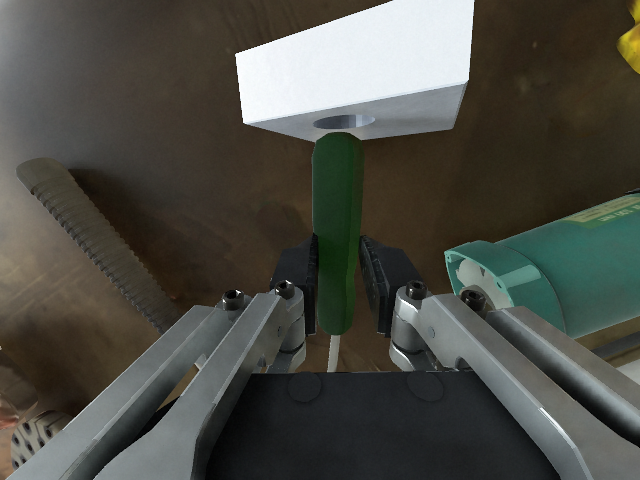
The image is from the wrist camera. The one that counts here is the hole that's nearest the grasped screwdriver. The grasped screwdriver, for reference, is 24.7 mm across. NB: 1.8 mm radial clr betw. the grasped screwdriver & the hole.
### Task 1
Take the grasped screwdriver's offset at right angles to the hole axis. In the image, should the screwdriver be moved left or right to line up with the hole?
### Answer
Right

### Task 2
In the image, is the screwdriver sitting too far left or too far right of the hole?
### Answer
Left

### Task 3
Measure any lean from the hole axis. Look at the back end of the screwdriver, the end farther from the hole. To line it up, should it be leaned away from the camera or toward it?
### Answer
Away

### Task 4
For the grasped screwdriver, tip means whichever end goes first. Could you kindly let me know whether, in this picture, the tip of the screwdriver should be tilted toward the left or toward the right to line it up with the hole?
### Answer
The tip should be tilted toward the left.
